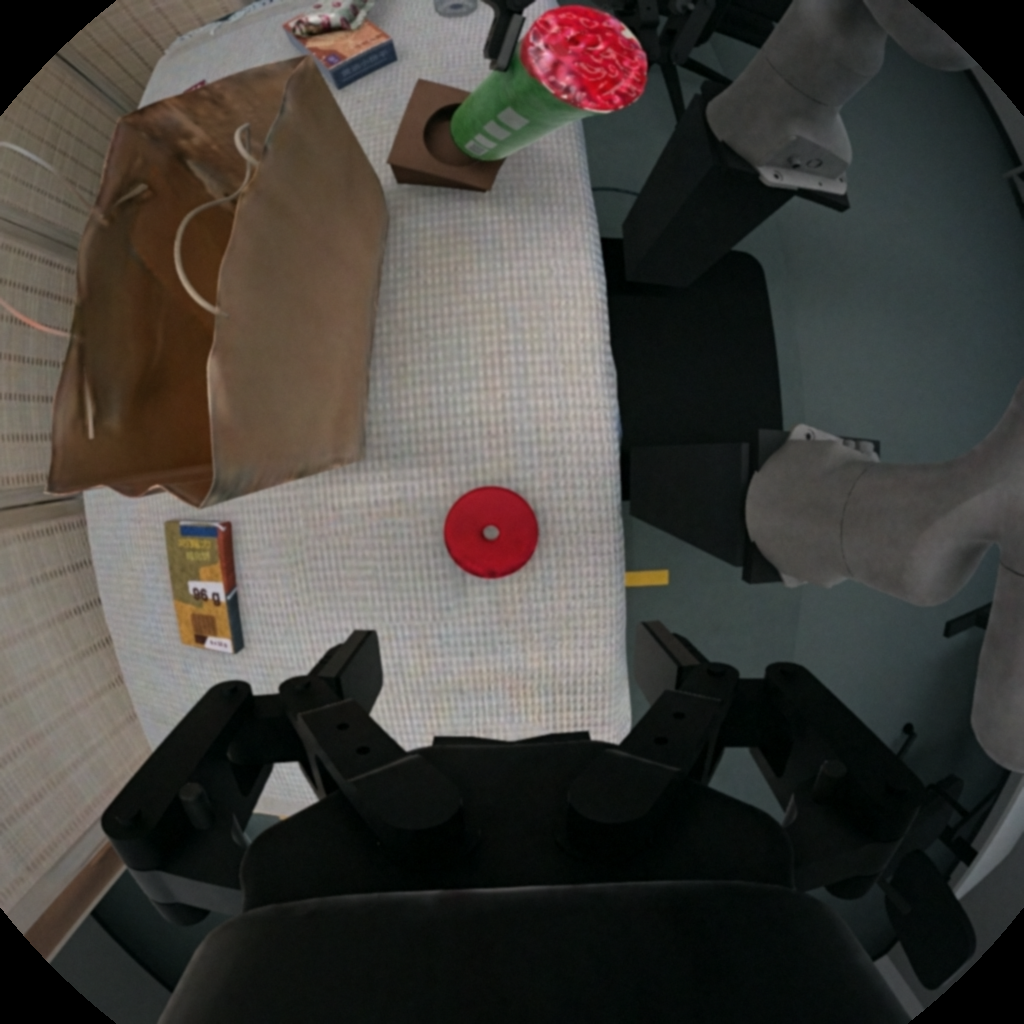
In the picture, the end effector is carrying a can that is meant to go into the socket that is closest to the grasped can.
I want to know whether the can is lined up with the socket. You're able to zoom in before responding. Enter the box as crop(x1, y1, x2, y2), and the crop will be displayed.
crop(340, 0, 630, 290)
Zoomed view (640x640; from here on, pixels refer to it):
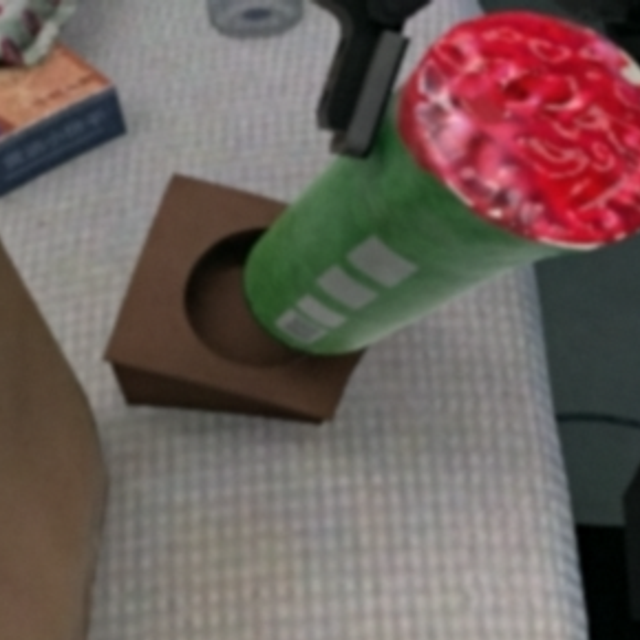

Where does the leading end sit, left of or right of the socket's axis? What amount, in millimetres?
Right, 22.3 mm

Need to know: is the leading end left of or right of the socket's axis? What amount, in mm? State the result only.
Right, 22.3 mm

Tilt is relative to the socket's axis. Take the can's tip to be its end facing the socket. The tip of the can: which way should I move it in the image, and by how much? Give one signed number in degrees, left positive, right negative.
-8°

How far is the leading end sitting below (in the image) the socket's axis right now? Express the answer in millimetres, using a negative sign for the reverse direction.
-2.1

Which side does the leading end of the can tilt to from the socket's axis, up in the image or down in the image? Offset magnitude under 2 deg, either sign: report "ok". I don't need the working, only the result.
Down

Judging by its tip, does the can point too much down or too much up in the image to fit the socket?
down

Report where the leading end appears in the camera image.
[321, 286]

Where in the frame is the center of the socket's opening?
[264, 297]

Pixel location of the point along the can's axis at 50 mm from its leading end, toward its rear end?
[357, 258]

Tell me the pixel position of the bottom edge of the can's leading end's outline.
[325, 357]

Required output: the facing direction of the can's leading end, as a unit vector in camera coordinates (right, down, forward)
[-0.31, -0.55, 0.78]

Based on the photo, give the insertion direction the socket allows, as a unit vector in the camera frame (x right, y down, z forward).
[-0.17, -0.67, 0.72]

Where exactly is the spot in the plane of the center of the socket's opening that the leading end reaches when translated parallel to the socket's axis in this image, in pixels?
[315, 291]
